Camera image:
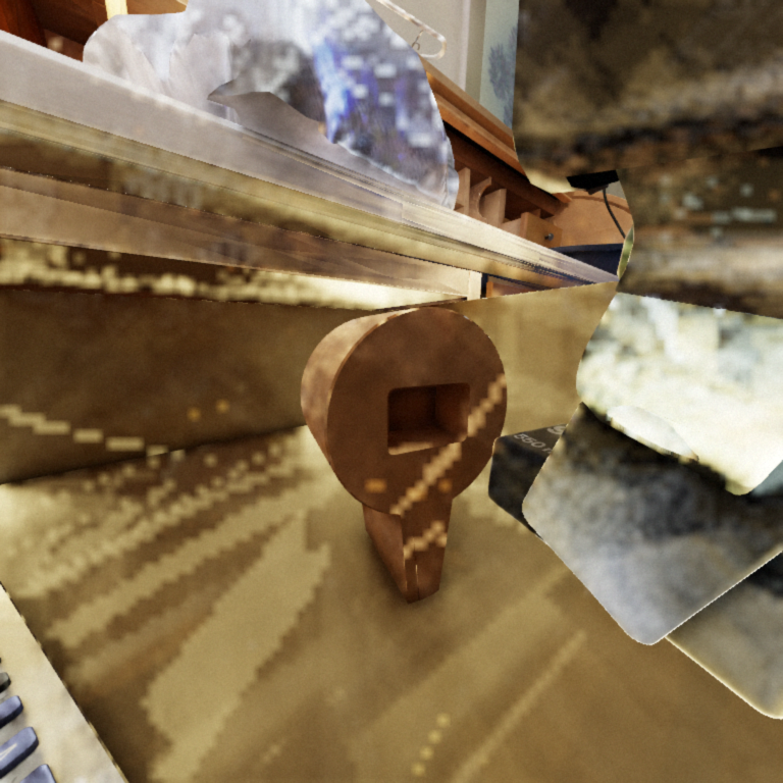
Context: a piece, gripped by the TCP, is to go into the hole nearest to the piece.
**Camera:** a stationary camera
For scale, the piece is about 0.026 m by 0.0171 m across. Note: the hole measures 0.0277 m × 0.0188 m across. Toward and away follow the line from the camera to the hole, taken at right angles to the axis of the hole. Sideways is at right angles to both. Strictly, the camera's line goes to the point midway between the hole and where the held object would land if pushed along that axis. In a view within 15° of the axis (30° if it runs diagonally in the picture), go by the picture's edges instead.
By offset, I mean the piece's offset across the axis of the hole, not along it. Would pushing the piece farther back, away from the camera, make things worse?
Yes
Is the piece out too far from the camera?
Yes
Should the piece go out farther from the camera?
No
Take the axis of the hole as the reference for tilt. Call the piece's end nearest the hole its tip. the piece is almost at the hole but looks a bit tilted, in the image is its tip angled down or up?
its tip is angled up.
